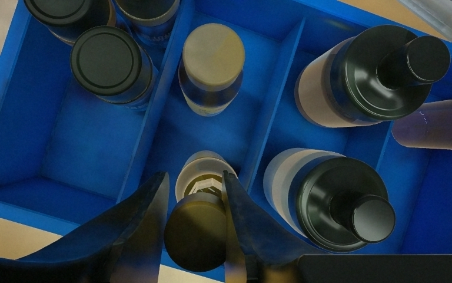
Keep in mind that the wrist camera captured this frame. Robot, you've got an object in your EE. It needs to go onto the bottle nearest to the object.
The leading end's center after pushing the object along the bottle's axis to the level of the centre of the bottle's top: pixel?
(201, 221)

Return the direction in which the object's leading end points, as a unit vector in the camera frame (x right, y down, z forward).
[-0.05, -0.03, 1.00]

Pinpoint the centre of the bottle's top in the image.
(209, 206)

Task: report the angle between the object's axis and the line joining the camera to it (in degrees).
16

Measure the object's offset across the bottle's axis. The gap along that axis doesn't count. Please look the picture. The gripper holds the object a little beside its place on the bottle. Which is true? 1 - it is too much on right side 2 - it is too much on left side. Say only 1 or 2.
2

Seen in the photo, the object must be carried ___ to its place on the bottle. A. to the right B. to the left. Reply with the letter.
A

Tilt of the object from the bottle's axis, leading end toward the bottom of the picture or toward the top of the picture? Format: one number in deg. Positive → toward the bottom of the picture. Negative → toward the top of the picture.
-1

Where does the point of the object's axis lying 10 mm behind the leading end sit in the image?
(200, 230)

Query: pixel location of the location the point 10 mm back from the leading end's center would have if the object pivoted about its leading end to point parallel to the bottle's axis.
(201, 230)

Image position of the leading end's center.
(201, 223)

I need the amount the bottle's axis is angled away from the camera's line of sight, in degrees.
12

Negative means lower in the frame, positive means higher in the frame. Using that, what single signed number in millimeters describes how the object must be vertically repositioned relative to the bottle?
+6.5 mm

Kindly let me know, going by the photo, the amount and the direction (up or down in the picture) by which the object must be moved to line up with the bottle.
Up, 6.5 mm
